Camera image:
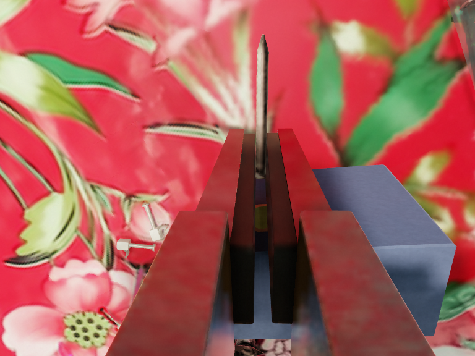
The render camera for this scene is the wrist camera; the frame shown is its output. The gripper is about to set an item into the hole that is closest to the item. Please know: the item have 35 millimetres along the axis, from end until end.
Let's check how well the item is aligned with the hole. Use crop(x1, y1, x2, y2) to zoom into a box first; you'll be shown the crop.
crop(140, 50, 370, 280)
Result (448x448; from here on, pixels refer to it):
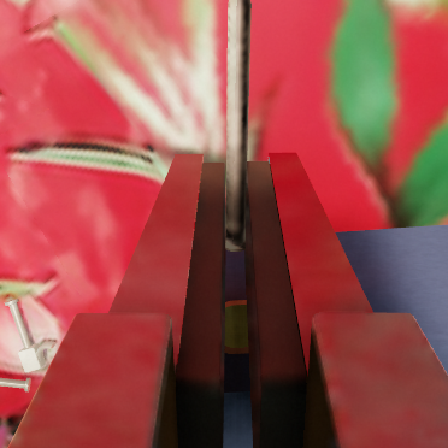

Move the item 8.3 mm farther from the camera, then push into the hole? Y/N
No. That move goes the wrong way. Tilt the item's tail end 5° left and 6° farther from the camera, pivoting on its leading end. Move the item 8.3 mm closer to the camera. Then guide it straight in.
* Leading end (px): (235, 243)
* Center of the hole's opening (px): (242, 324)
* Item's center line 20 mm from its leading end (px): (237, 102)
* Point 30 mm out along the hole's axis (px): (225, 94)
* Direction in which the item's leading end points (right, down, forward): [0.02, 0.84, 0.54]
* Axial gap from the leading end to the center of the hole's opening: 7.9 mm
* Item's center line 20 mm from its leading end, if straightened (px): (224, 97)
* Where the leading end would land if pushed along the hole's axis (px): (239, 293)
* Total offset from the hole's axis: 8.3 mm
